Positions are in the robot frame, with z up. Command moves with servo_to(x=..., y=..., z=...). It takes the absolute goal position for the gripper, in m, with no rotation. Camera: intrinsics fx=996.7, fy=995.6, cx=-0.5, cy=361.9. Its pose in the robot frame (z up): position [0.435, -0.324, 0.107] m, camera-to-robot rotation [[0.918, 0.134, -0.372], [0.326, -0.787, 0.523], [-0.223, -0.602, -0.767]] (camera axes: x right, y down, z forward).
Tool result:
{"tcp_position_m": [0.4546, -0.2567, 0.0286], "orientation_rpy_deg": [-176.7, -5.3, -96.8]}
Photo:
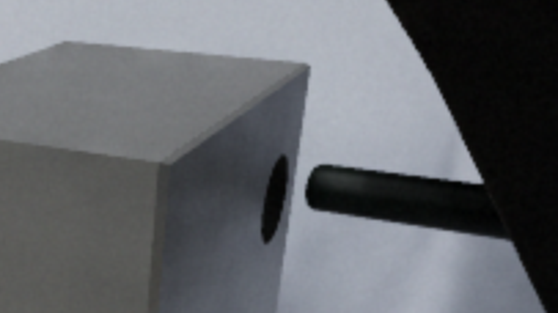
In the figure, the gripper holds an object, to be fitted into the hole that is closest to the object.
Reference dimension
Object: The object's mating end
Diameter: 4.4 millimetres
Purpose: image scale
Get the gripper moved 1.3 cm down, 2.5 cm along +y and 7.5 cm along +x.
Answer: servo_to(x=0.5296, y=-0.2317, z=0.0156)
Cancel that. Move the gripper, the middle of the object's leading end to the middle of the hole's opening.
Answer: servo_to(x=0.4519, y=-0.2588, z=0.0285)
